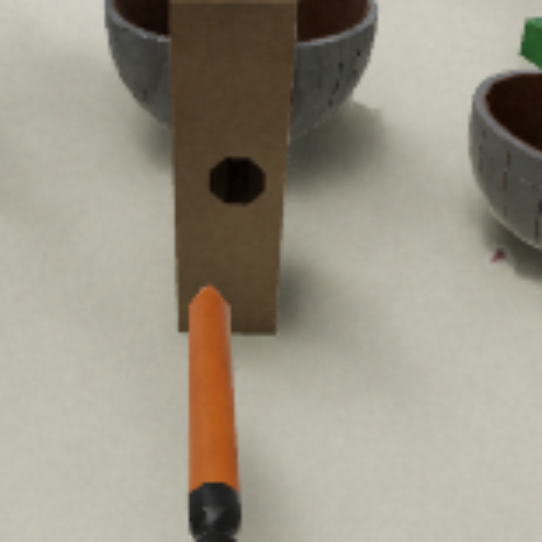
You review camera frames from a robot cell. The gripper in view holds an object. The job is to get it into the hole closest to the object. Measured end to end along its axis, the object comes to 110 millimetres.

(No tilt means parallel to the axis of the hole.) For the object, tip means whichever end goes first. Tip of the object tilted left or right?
Left
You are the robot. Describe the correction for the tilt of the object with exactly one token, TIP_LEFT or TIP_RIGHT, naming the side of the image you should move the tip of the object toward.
TIP_RIGHT
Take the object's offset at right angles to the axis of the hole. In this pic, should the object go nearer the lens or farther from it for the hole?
Nearer
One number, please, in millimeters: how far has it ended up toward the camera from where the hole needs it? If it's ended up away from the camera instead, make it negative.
-5.3 mm
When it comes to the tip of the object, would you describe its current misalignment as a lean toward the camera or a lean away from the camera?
Away
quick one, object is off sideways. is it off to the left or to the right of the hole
to the left
